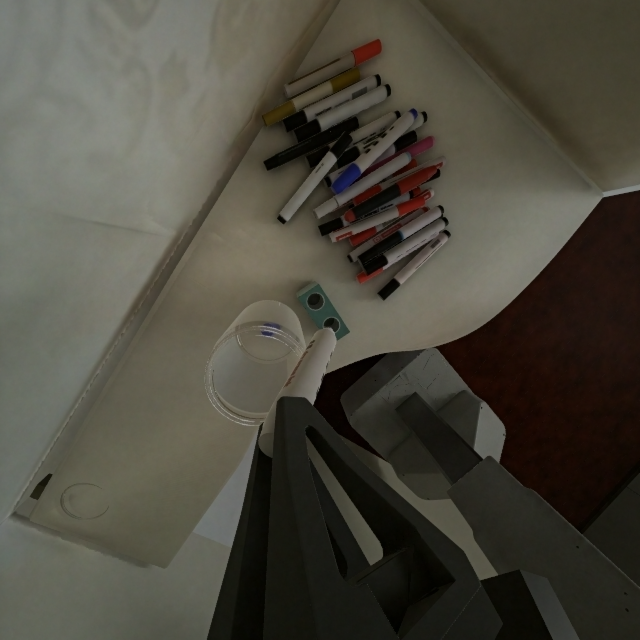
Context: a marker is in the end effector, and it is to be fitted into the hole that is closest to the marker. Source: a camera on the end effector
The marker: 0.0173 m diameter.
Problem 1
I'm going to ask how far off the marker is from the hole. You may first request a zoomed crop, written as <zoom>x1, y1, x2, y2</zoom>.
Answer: <zoom>280, 270, 380, 370</zoom>
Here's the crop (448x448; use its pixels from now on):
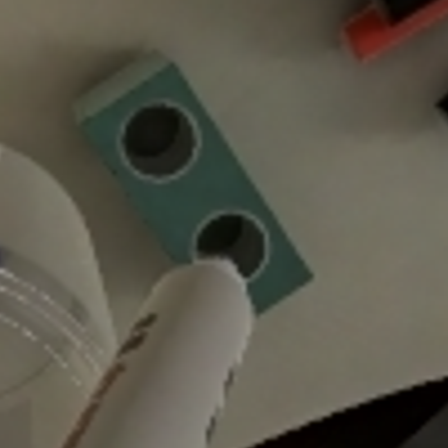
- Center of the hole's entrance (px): [159, 141]
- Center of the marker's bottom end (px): [226, 260]
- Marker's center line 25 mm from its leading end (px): [199, 316]
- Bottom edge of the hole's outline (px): [159, 177]
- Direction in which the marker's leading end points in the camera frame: [0.21, -0.33, 0.92]
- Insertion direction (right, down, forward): [-0.13, -0.21, 0.97]

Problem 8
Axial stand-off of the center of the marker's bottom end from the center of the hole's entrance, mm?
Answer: Unclear from nearly end-on: roughly 134 to 171 mm. A side view would help.
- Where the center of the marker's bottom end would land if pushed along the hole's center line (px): [146, 144]
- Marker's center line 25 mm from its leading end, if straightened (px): [252, 298]

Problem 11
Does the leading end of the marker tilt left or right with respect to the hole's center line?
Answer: Right

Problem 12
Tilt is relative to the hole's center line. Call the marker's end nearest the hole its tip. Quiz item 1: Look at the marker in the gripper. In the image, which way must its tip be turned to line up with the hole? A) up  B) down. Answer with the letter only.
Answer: B

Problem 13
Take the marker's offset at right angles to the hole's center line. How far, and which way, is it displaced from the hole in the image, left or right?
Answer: 3.9 mm left
